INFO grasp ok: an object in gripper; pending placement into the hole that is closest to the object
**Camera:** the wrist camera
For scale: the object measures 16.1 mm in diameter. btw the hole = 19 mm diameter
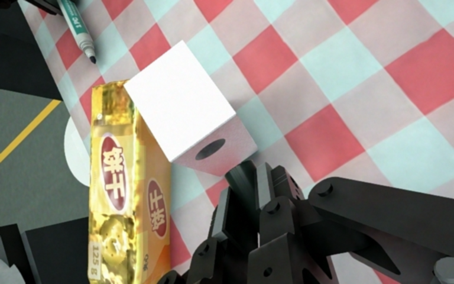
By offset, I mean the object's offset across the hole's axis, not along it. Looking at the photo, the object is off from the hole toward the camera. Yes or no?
Yes
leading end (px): (238, 168)
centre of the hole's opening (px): (210, 149)
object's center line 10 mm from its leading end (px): (248, 185)
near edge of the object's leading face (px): (236, 165)
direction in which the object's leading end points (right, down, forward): [-0.50, -0.82, 0.27]
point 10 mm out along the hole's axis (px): (220, 164)
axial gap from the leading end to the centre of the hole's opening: 17.7 mm
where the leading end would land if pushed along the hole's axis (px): (218, 140)
